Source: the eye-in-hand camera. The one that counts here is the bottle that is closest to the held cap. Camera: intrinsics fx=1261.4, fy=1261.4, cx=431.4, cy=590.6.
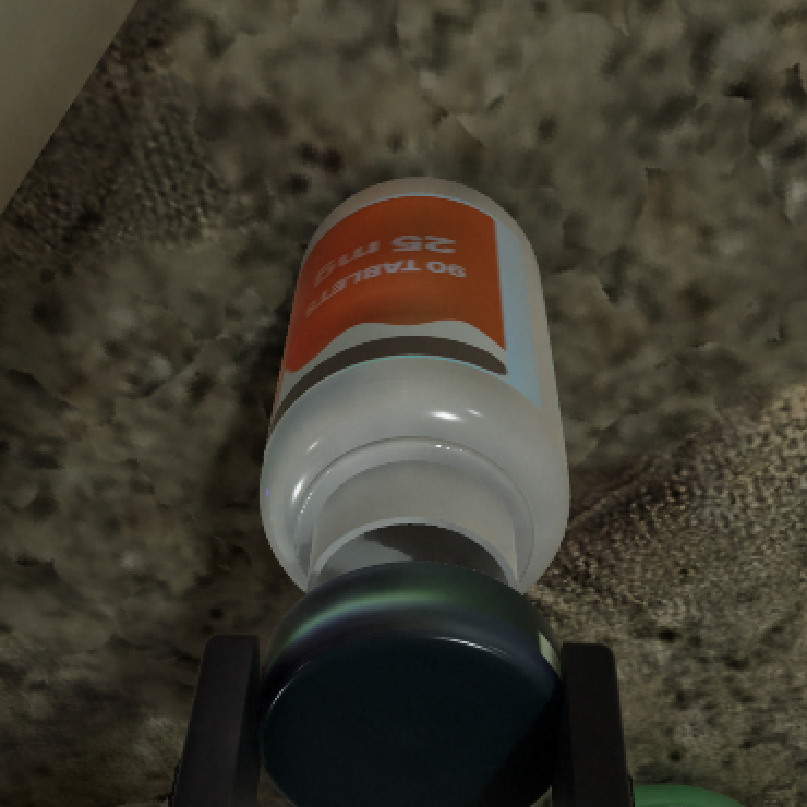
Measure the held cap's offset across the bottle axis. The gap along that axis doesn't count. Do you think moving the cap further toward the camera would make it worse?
Yes
